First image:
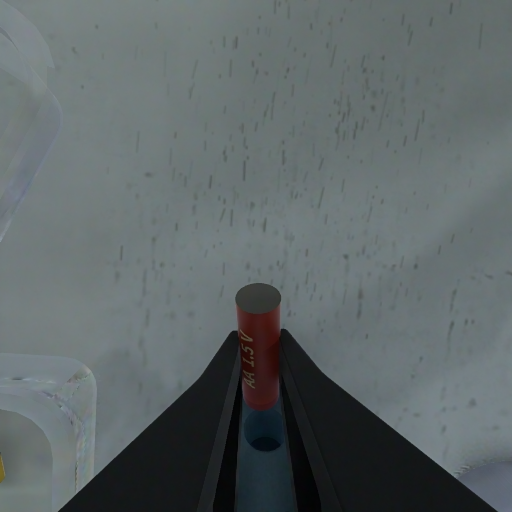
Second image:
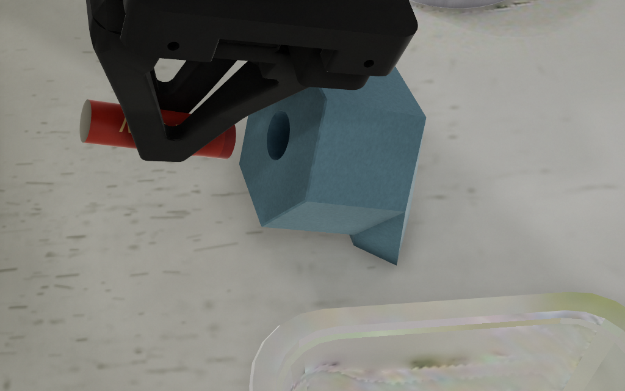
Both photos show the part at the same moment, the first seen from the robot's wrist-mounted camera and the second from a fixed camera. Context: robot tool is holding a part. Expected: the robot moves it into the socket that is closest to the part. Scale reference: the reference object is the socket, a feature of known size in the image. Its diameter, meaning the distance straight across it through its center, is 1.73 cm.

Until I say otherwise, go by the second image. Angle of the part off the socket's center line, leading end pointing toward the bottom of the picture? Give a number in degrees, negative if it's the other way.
0

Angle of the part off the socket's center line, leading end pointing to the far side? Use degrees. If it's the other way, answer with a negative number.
0

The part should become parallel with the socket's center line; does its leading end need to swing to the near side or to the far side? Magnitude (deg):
0°

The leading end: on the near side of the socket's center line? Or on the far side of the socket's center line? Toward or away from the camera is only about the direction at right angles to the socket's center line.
far side

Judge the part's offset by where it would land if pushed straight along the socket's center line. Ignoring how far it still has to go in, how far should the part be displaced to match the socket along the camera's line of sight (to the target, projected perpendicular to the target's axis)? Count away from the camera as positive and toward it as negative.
-2 mm

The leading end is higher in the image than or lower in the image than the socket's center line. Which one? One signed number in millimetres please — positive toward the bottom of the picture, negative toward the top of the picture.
4

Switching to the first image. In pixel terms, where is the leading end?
(260,395)

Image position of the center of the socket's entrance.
(265,428)

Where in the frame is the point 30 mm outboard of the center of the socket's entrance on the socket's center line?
(265,382)

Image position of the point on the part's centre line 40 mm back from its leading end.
(258,320)

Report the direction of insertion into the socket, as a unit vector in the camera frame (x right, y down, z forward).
[0.02, 0.83, 0.56]

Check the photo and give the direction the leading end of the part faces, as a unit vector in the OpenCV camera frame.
[0.03, 0.83, 0.56]

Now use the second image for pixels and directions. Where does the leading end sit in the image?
(230,139)

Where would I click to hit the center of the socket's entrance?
(278,135)

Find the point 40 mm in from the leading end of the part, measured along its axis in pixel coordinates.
(114,124)

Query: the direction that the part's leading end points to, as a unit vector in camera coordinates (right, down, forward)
[0.87, 0.09, 0.49]

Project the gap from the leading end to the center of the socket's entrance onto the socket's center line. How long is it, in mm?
16 mm

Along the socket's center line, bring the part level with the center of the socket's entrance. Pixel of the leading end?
(274,145)

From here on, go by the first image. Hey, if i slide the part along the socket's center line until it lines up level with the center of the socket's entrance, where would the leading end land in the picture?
(261,418)

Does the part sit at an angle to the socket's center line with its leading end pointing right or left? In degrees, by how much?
right, 1°

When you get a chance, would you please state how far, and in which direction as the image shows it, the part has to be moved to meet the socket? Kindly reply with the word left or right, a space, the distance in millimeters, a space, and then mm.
right 2 mm

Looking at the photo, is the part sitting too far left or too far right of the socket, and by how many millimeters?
Too far left, 2 mm
